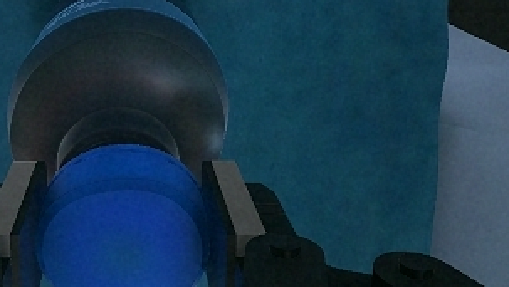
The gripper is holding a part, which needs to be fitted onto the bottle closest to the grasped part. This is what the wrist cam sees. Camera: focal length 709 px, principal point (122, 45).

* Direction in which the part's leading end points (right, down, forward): [-0.01, -0.31, 0.95]

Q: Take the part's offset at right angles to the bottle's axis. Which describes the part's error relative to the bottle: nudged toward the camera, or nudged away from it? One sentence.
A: It's nudged away from the camera.

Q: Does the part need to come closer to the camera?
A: Yes.

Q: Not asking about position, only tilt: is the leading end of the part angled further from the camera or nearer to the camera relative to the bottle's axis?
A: Nearer

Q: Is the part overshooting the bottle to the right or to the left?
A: right

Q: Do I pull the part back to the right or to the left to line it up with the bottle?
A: left
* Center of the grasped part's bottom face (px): (123, 212)
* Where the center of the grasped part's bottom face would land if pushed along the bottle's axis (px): (123, 201)
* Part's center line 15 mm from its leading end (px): (124, 254)
